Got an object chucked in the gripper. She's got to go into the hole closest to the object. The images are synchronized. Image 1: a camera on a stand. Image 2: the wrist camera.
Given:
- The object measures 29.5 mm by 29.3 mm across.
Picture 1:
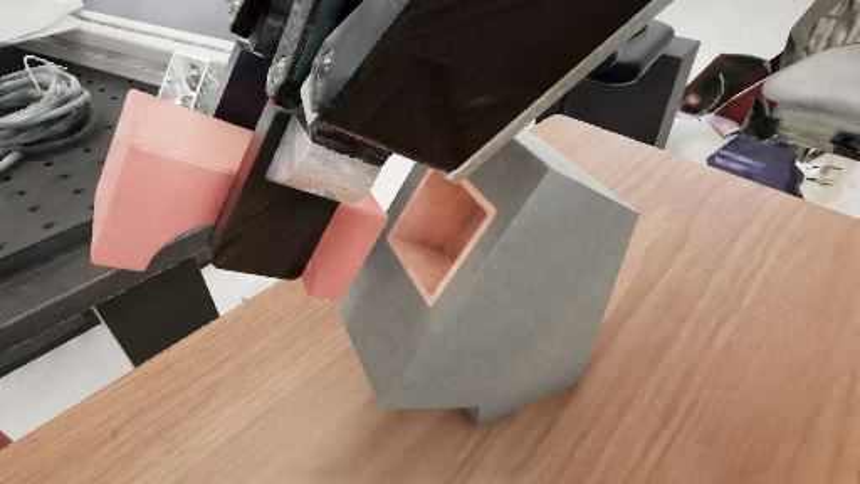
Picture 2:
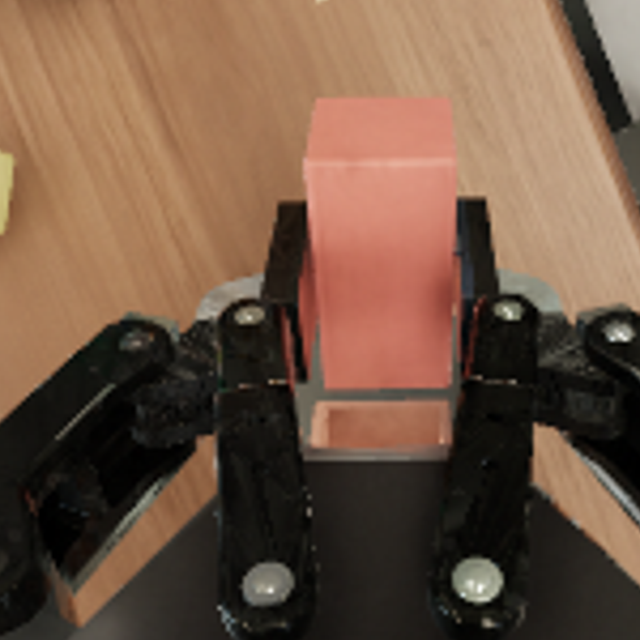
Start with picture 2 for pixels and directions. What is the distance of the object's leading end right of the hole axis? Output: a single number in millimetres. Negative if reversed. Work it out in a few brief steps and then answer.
Leading end at (387, 348), hole at (380, 451)
Gap along the axis ≈ 25.4 mm
Pushed straight in, it lands at (390, 420)
Its miss has a component of 11.4 px right
Scale that way ≈ 3.85 px/mm
Offset = 11.4 / 3.85 = 3.0 mm
Answer: 3.0
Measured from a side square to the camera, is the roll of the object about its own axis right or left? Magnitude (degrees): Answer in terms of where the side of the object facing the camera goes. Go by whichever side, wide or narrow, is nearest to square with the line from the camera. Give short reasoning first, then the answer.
Across its leading end, its midline runs from (328, 349) to (447, 348)
Square to the camera, that would run from (328, 350) to (447, 347)
So it's rolled about 2° left
Answer: 2 degrees left
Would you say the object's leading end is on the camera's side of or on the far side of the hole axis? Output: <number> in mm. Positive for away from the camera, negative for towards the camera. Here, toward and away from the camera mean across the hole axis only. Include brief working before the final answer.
Picture 2: leading end at (387, 348), hole at (380, 451)
Picture 1: leading end at (348, 232), hole at (434, 226)
Let g be the gap along the axis, d the offset away from picture 2's camera, and s the offset to the right in picture 2
s ≈ 3.0 mm
In picture 2 it looks 24.8 mm out along the axis: 0.66 g + 0.75 d - 0.01 s = 24.8
In picture 1 it looks 8.8 mm across the axis (down is positive): 0.93 d - 0.36 s = 8.8
Solving: g = 25.5 mm, d = 10.6 mm
Answer: 10.6
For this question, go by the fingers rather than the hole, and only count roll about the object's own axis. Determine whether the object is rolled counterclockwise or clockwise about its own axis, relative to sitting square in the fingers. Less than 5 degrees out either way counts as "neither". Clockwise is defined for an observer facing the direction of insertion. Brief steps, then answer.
Across its leading end, its midline runs from (328, 349) to (447, 348)
Square in the fingers, that would run from (328, 349) to (447, 348)
So it's rolled about 0°
Answer: neither
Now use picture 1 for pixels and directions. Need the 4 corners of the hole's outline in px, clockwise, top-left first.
(439, 160), (488, 213), (430, 297), (391, 237)
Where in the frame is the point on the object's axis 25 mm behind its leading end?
(266, 211)
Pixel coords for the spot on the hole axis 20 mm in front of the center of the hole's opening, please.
(383, 211)
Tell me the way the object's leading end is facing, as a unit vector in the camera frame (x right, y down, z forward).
[0.75, 0.20, 0.64]
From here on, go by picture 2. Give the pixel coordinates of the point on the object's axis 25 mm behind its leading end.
(385, 266)
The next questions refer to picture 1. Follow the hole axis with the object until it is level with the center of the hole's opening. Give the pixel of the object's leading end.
(414, 248)
